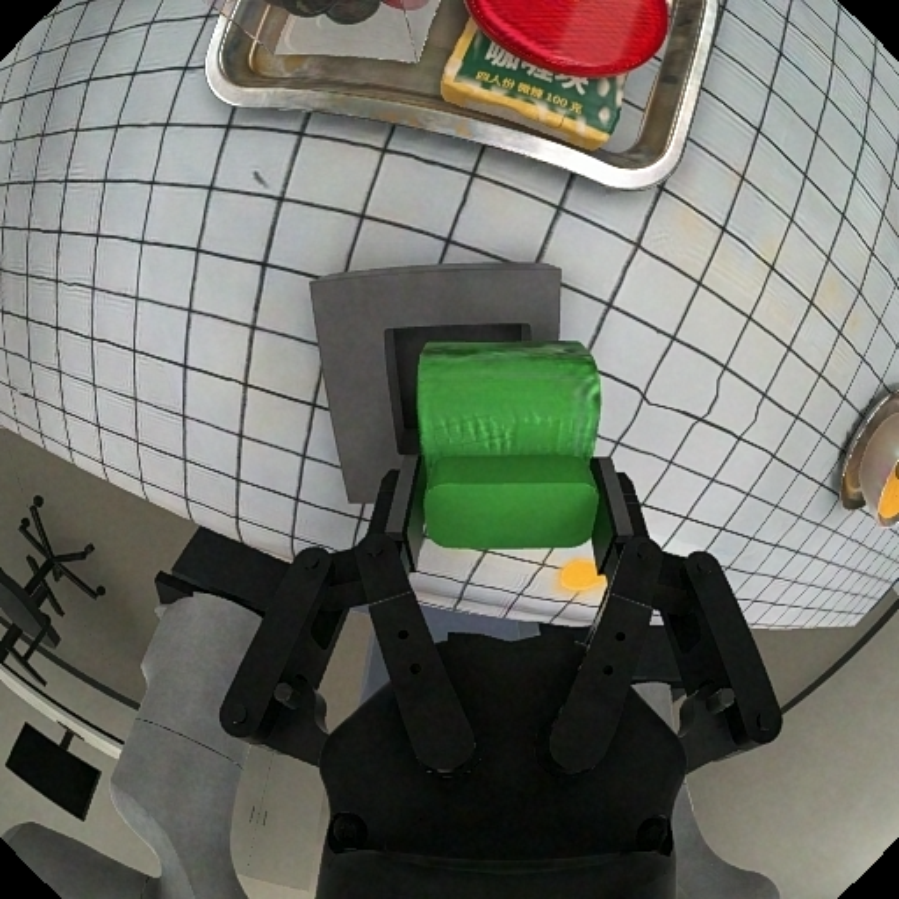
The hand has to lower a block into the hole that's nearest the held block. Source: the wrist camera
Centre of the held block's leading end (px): x=503, y=411
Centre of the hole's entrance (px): x=459, y=393
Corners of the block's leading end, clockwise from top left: x=424, y=341, x=581, y=340, x=569, y=472, x=434, y=472
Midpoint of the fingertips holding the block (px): x=507, y=477
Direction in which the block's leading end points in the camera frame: [0.08, -0.49, 0.87]
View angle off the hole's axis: 22 degrees
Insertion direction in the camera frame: [0.01, -0.50, 0.86]
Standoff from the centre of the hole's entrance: 23.3 mm
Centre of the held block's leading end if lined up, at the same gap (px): x=460, y=413
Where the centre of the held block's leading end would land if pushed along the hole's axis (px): x=498, y=390

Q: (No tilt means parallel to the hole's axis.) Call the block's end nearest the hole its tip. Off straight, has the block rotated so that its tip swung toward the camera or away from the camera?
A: Away from the camera

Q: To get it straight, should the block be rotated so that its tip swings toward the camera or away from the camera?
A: Toward the camera

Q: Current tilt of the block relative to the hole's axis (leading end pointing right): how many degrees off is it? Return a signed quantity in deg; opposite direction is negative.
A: 4

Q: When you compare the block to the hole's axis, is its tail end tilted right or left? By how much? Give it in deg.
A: Left, 4 degrees
